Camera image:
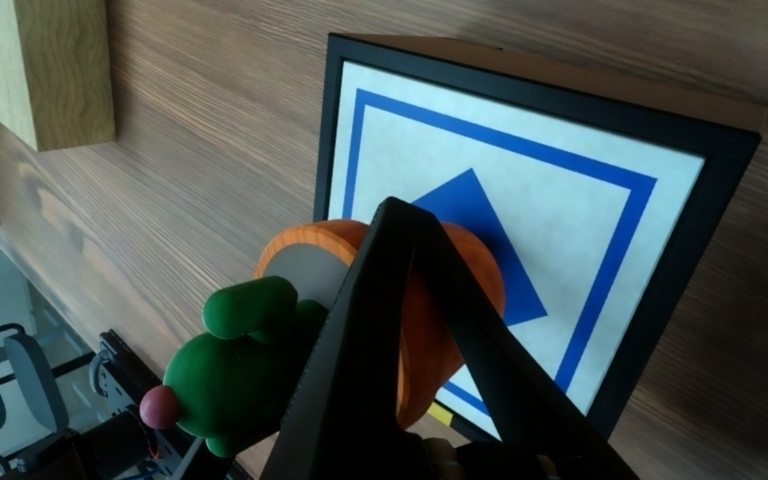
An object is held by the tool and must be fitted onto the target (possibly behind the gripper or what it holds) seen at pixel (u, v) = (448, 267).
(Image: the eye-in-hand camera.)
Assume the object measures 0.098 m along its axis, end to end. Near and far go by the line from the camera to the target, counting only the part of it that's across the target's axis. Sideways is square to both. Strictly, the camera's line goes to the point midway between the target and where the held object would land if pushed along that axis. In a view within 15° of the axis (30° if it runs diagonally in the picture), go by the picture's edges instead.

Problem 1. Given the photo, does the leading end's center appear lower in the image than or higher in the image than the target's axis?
Lower

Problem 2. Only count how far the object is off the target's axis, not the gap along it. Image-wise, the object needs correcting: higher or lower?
Higher

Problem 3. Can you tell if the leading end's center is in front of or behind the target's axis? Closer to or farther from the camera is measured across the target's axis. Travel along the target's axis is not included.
In front

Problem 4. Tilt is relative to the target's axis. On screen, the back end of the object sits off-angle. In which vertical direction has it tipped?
Up

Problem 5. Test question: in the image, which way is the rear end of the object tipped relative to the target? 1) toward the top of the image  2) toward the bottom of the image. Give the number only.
1

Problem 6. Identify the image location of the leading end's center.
(445, 286)

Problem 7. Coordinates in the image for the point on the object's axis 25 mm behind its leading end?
(397, 307)

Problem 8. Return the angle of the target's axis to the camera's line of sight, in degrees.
37

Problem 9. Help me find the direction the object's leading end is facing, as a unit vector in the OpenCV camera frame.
[0.67, -0.17, 0.73]

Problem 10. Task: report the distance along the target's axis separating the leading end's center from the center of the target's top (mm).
14

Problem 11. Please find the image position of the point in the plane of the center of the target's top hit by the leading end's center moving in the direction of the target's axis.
(466, 272)
